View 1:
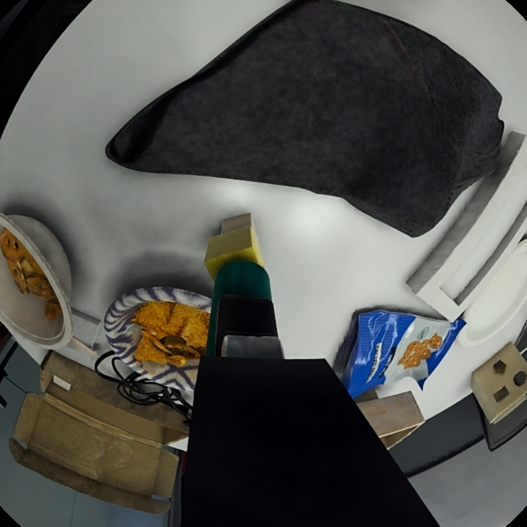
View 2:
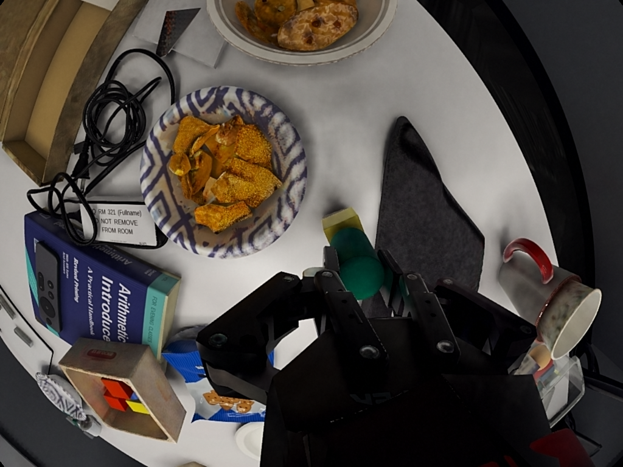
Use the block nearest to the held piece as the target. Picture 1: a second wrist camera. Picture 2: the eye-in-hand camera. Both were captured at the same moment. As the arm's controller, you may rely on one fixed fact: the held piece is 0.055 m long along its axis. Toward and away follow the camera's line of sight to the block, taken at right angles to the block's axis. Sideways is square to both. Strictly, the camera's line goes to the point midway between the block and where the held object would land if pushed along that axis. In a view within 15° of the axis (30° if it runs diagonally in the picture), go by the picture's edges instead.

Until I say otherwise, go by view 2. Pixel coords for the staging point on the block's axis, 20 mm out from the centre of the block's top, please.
[352, 247]
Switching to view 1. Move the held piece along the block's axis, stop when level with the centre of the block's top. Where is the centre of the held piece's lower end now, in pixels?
[242, 274]
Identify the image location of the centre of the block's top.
[236, 275]
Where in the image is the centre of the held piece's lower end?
[242, 282]
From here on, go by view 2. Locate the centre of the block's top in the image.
[347, 238]
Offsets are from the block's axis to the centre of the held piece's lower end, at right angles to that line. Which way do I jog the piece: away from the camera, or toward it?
toward
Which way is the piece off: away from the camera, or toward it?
away
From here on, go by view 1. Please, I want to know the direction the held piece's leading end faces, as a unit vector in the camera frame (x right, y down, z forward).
[-0.08, -0.59, 0.81]
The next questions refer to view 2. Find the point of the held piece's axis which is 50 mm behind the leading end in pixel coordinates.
[359, 276]
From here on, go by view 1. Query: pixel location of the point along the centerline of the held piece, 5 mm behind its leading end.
[242, 288]
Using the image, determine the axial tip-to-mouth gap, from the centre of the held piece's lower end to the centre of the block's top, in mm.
7 mm
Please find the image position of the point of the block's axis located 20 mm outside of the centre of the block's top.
[235, 297]
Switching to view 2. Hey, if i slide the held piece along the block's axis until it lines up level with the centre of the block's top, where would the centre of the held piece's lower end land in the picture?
[347, 242]
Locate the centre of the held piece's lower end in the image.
[349, 245]
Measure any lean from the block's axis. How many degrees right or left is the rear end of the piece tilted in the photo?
4° left.
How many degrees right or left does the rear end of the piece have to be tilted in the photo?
4° right.
